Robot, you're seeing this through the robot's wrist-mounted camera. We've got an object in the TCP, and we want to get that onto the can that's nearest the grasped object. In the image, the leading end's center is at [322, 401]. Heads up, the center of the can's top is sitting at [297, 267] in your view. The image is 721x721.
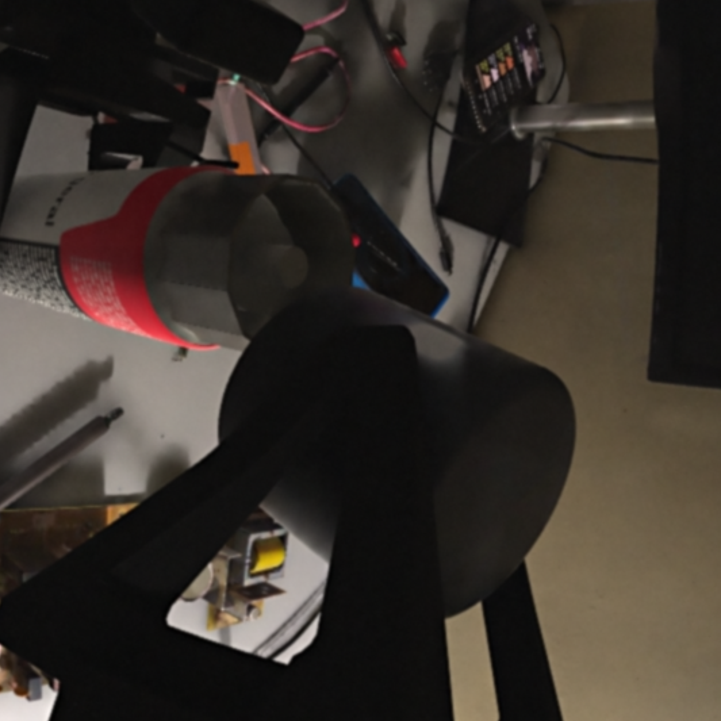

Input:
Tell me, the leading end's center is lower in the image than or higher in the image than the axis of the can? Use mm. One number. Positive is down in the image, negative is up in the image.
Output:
+30.3
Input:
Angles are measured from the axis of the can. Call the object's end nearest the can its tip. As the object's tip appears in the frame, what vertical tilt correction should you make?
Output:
Tip tilted down
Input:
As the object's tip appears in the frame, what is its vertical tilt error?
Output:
Tip tilted up
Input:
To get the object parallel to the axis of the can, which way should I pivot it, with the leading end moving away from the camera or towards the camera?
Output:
towards
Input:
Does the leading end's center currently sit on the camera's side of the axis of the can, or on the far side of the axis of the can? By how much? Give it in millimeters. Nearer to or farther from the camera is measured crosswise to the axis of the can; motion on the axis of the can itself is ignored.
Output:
camera's side, 8.2 mm
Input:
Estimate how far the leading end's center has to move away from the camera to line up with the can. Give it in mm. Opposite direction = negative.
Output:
+8.2
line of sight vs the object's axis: 47.3°
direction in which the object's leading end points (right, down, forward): [-0.67, -0.21, 0.72]
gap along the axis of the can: 22.2 mm
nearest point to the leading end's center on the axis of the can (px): [366, 273]
